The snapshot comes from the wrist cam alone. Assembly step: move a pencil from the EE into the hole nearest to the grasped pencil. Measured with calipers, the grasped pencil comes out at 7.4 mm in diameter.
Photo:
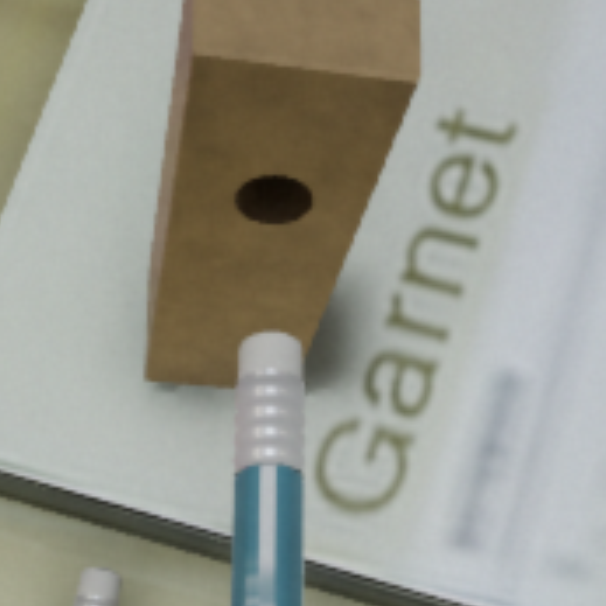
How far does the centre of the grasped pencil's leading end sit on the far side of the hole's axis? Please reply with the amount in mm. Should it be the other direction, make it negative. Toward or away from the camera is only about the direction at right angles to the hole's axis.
-6.6
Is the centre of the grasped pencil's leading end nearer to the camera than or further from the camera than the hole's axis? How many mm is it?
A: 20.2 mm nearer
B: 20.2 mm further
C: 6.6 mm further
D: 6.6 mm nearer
D
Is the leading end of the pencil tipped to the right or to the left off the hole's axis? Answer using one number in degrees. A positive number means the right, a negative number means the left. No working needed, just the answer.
0
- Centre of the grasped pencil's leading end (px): [271, 343]
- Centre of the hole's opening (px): [273, 200]
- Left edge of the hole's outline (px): [234, 200]
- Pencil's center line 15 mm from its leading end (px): [268, 475]
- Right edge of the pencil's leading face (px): [302, 343]
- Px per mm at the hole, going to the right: 8.7
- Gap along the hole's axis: 21.8 mm
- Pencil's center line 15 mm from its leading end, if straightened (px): [269, 475]
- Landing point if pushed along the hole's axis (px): [273, 163]
